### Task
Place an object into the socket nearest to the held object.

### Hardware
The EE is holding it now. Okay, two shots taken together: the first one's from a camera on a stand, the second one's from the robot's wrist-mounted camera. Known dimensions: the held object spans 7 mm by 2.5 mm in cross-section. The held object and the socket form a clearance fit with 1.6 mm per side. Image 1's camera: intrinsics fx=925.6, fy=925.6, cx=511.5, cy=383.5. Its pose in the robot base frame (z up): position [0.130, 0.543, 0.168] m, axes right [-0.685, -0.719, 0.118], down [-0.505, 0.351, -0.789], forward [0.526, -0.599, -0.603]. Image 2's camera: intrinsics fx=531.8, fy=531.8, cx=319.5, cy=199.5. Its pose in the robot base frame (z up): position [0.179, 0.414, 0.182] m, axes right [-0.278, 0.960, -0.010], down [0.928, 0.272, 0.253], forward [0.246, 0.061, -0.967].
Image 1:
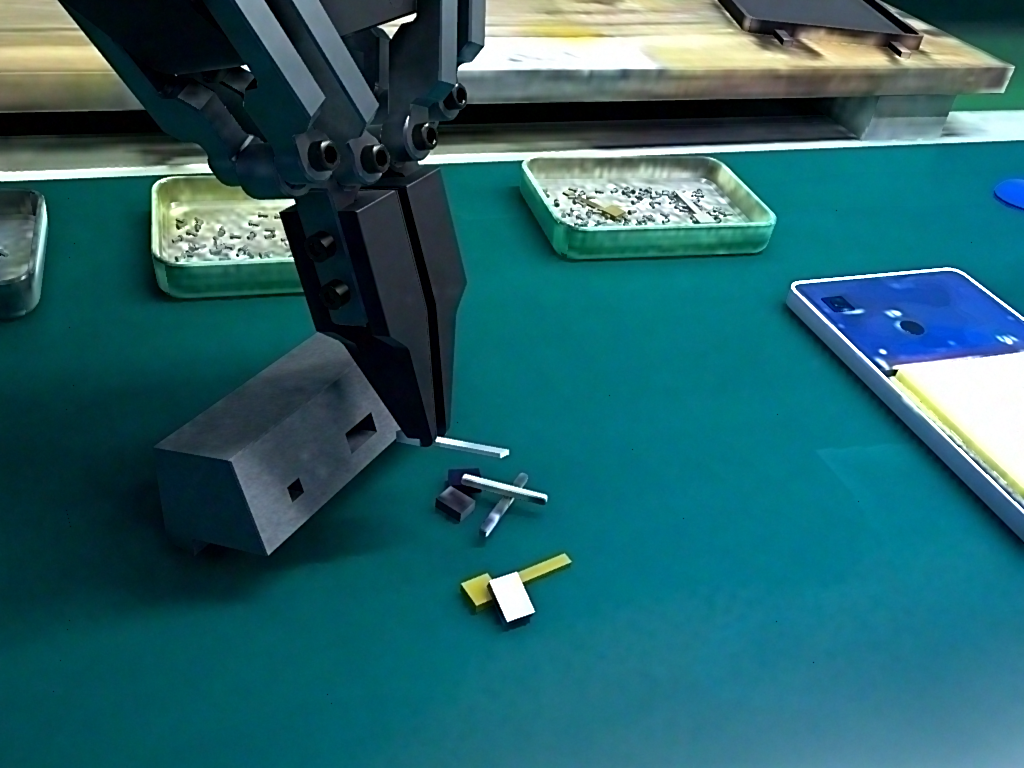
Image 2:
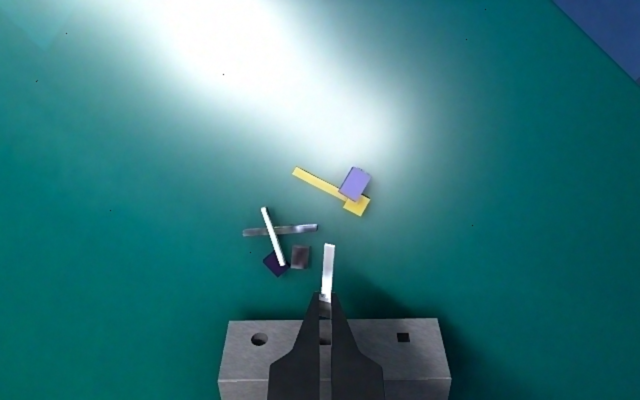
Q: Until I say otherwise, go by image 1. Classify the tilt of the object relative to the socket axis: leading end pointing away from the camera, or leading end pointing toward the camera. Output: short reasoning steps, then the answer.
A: Leading end at [406, 432]
20 mm back along its center line: [474, 445]
If it were straight, that would be at [478, 442]
The difference has a component of 2.7 px toward the camera
At about 2.44 px/mm, that's 2.7 / 2.44 = 1.1 mm
Its rear end leans asin(1.1 / 20) = 3° that way, so its leading end points away from the camera
=> away
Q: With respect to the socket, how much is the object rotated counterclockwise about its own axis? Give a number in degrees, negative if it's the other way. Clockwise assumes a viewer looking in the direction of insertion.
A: -16
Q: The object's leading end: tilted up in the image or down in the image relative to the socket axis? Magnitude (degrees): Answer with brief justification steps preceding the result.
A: Leading end at [406, 432]
20 mm back along its center line: [474, 445]
If it were straight, that would be at [478, 442]
The difference has a component of 3.4 px down in the image
At about 4.54 px/mm, that's 3.4 / 4.54 = 0.7 mm
Its rear end leans asin(0.7 / 20) = 2° that way, so its leading end points up in the image
=> 2 deg up
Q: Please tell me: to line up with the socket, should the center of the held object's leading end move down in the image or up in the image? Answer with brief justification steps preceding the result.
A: Leading end at [406, 432], socket at [361, 432]
Gap along the axis ≈ 12.0 mm
Pushed straight in, it lands at [366, 427]
Its miss has a component of 6.1 px up in the image
Scale that way ≈ 4.2 px/mm
Offset = 6.1 / 4.2 = 1.5 mm
=> down
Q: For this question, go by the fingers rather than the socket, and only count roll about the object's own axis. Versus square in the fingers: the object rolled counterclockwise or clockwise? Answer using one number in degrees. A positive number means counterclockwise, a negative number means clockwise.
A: -16
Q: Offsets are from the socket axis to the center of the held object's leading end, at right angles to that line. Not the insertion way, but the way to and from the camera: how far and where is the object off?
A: 1.4 mm too far from the camera
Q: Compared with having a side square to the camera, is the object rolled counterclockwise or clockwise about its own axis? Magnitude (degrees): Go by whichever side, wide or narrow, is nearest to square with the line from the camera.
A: 22 deg counterclockwise
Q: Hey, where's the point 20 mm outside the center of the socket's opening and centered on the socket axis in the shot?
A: [429, 442]
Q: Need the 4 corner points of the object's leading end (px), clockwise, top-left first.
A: [395, 431], [415, 423], [416, 433], [396, 441]
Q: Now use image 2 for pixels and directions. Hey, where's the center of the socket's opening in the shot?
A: [331, 338]
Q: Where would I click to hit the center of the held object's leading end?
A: [324, 314]
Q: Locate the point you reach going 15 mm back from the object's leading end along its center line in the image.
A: [326, 279]
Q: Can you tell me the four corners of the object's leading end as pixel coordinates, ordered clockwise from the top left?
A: [315, 308], [336, 313], [334, 319], [312, 314]
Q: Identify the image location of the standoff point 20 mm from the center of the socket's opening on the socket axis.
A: [330, 295]
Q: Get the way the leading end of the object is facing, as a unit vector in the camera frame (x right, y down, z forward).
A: [-0.04, 0.82, 0.58]
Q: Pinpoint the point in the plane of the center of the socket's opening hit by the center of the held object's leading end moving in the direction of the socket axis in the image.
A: [325, 339]
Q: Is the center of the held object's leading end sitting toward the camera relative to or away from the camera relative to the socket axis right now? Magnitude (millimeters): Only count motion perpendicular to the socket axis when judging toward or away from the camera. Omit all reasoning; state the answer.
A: 0.3 mm toward
